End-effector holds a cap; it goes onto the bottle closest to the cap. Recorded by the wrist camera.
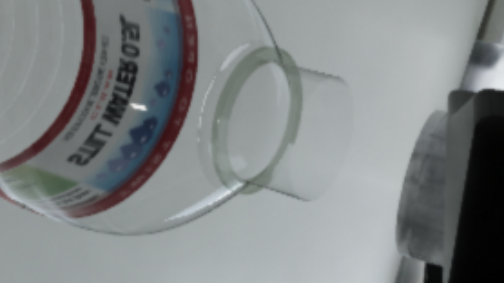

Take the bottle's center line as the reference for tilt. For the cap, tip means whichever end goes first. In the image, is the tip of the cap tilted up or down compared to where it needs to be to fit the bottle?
down
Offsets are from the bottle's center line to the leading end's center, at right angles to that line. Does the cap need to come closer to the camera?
Yes.
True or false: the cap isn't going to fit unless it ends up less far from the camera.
True
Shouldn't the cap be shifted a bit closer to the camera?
Yes
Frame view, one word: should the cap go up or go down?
up
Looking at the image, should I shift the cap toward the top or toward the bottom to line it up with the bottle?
Shift it toward the top of the image.
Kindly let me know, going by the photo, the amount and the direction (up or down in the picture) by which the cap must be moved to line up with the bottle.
Up, 2.8 mm
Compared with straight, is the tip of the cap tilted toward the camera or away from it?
The tip is tilted 5° toward the camera.
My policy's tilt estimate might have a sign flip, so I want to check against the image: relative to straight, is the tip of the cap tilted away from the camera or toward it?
The tip is tilted toward the camera.
